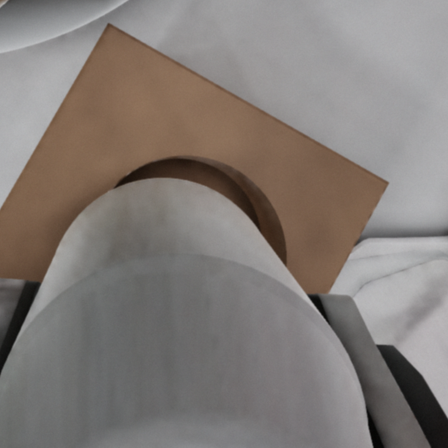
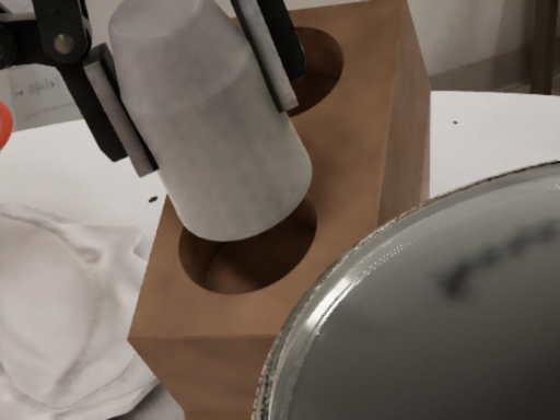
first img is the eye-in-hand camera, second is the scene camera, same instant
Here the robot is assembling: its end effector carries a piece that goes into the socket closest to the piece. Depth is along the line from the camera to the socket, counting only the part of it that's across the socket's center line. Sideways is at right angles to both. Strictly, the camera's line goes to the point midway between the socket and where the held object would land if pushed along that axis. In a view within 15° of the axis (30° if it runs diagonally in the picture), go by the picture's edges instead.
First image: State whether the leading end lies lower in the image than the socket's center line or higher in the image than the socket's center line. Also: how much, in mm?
Lower, 4 mm

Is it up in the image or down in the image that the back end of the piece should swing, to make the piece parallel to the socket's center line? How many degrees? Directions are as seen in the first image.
Up, 5.2 degrees

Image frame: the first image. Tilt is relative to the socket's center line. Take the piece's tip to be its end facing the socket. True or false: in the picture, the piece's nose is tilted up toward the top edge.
True
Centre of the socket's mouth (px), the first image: x=185, y=257
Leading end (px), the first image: x=162, y=288
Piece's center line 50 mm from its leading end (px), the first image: x=178, y=441
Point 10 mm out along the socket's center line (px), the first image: x=189, y=264
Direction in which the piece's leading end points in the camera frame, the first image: [0.00, -0.05, 1.00]
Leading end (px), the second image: x=244, y=186
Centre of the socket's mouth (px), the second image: x=246, y=232
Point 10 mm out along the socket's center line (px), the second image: x=236, y=214
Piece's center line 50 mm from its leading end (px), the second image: x=183, y=66
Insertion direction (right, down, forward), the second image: [0.29, 0.60, 0.75]
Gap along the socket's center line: 16 mm
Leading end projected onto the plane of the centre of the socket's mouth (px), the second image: x=259, y=216
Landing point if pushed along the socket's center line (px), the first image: x=159, y=273

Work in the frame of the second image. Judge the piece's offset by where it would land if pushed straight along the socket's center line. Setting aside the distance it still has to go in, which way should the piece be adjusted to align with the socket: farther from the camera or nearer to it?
Nearer

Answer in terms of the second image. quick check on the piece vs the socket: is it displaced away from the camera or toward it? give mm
away from the camera, 3 mm

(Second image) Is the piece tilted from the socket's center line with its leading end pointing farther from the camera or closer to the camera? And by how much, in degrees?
Closer, 5.2 degrees

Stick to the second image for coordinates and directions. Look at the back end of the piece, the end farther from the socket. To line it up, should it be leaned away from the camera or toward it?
Toward it
